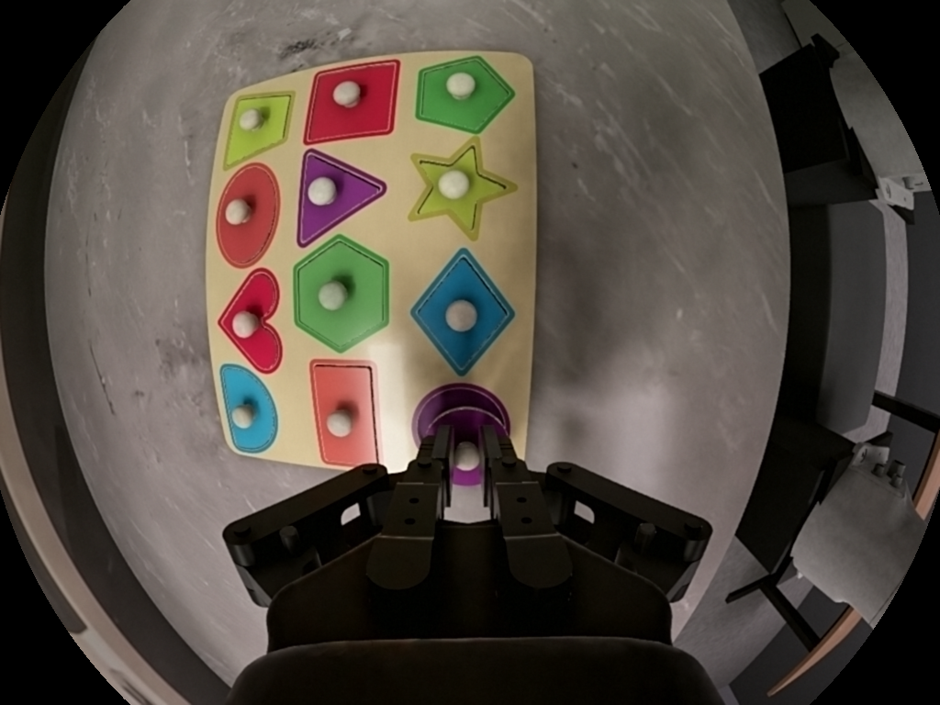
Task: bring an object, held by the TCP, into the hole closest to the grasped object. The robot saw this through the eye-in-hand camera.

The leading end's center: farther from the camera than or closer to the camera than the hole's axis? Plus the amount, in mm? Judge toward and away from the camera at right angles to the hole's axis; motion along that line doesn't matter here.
8 mm farther
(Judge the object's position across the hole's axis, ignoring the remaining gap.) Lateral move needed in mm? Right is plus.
-3 mm
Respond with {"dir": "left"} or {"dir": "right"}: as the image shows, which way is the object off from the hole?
{"dir": "right"}
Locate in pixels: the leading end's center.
(466,446)
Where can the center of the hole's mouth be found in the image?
(460,430)
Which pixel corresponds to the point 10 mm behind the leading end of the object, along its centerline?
(466,455)
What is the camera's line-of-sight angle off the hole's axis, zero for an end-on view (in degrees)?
25
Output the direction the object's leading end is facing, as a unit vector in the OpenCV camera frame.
[0.00, -0.16, 0.99]
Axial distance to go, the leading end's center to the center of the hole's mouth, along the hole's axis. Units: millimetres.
2 mm
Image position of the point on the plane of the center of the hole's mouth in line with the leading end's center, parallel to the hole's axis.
(466,444)
